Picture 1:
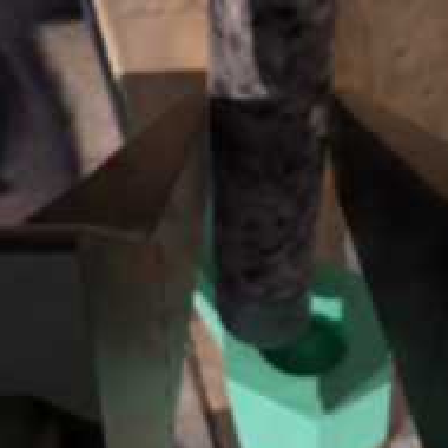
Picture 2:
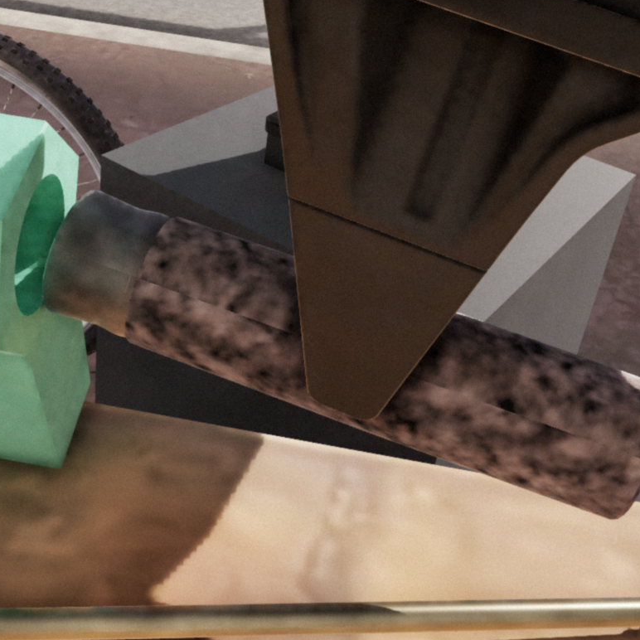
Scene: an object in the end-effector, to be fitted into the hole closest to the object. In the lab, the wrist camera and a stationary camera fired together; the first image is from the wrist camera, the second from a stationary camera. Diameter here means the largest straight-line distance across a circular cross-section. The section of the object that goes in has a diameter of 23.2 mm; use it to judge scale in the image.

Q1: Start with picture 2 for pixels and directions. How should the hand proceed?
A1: Swing the object's rear end 10 degrees up in the image and 3 degrees farther from the camera, pivoting on its leading end. Move the object 8.9 mm closer to the camera. Then push it straight in.
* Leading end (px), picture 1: (262, 307)
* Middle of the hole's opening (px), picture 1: (300, 323)
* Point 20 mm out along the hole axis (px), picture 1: (295, 270)
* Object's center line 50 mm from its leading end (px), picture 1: (267, 129)
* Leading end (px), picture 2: (68, 248)
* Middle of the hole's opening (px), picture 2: (41, 244)
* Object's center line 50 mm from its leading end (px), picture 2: (339, 347)
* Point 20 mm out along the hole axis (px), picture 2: (159, 264)
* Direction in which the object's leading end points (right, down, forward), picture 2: [-0.94, -0.33, 0.12]
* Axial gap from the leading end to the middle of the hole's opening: 2.3 mm
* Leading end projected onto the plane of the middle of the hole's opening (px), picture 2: (56, 246)
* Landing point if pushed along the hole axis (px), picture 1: (263, 313)

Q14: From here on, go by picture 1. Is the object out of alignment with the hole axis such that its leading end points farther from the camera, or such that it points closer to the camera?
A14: Closer

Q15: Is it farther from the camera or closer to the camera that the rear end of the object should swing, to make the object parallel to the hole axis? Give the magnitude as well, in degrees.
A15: Closer, 8 degrees

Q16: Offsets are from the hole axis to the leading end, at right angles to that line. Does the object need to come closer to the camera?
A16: Yes.

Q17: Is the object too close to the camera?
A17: No.
